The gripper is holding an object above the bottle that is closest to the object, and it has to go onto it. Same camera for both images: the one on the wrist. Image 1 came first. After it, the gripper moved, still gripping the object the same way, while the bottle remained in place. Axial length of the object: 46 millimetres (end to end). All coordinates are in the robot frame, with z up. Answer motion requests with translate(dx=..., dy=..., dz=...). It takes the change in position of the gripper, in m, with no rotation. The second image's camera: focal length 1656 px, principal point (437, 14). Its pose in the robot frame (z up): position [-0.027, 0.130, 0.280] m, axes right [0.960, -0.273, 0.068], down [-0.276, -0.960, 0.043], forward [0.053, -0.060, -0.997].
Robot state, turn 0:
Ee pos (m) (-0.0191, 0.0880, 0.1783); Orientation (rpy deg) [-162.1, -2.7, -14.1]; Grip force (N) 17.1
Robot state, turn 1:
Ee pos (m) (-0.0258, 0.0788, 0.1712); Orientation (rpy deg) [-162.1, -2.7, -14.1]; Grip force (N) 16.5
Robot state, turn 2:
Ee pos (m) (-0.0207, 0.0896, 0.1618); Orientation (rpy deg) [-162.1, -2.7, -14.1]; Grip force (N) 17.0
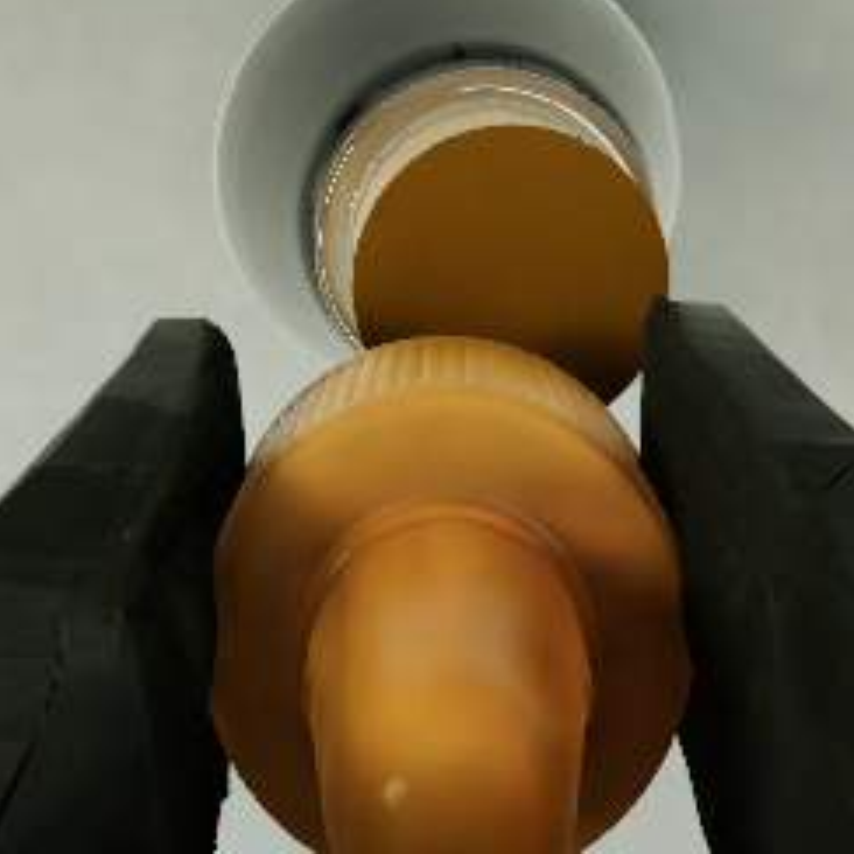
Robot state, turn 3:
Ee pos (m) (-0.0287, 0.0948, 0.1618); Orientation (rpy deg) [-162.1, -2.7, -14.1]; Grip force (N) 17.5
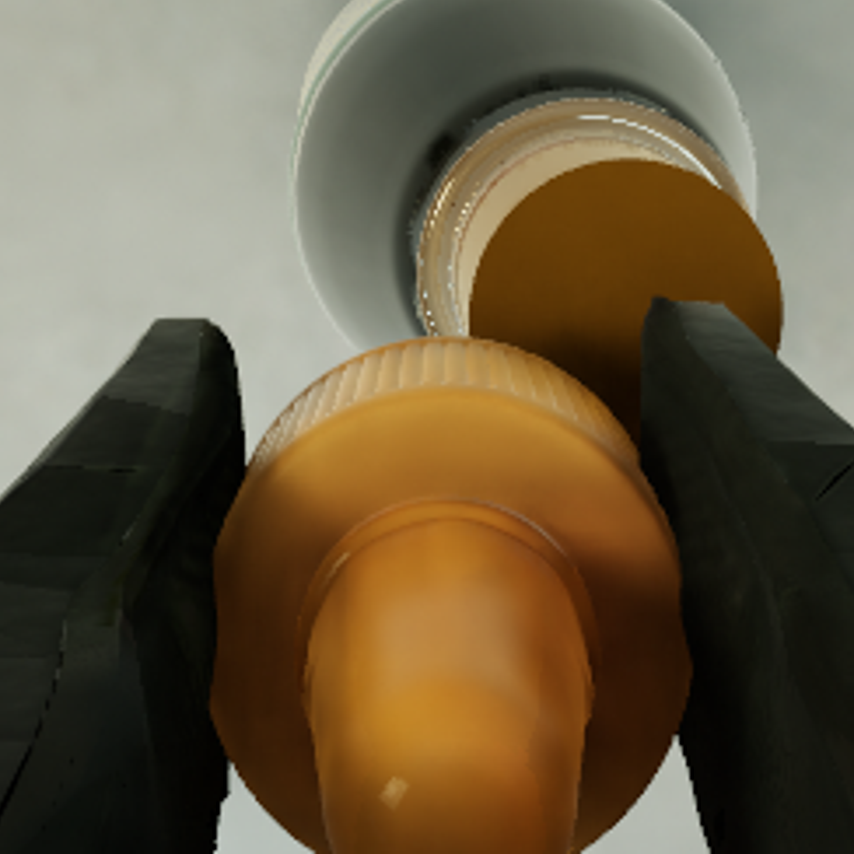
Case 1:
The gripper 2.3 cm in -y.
translate(dx=0.0000, dy=-0.0230, dz=0.0000)
